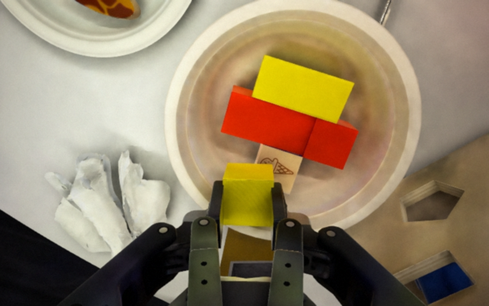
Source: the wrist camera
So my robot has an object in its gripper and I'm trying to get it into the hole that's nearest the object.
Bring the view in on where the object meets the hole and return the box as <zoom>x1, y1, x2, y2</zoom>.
<zoom>150, 126, 330, 306</zoom>
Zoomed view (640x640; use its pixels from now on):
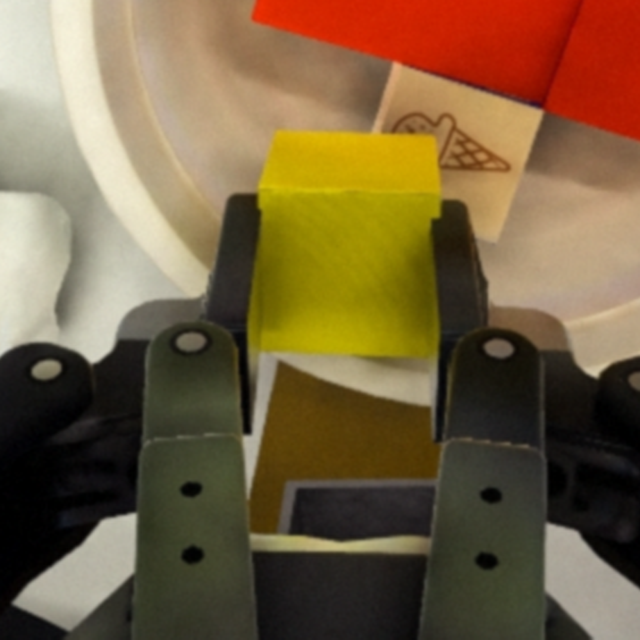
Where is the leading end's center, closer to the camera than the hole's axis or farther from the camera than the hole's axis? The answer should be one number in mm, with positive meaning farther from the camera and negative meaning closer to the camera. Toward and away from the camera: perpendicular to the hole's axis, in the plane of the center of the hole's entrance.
4.1
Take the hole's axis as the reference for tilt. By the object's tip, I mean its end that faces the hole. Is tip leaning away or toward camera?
toward
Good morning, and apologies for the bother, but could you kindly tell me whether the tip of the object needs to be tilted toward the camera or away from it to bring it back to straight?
Away
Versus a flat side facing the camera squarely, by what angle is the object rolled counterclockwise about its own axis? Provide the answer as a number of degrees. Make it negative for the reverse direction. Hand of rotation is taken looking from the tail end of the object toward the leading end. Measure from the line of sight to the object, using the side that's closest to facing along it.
-2
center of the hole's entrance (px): (368, 542)
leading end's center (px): (348, 314)
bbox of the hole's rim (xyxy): [276, 485, 454, 605]
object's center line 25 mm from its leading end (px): (351, 185)
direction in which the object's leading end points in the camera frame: [-0.02, 0.96, 0.29]
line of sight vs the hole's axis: 49°
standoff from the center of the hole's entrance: 47.9 mm
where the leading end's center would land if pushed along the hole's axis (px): (366, 527)
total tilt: 6°
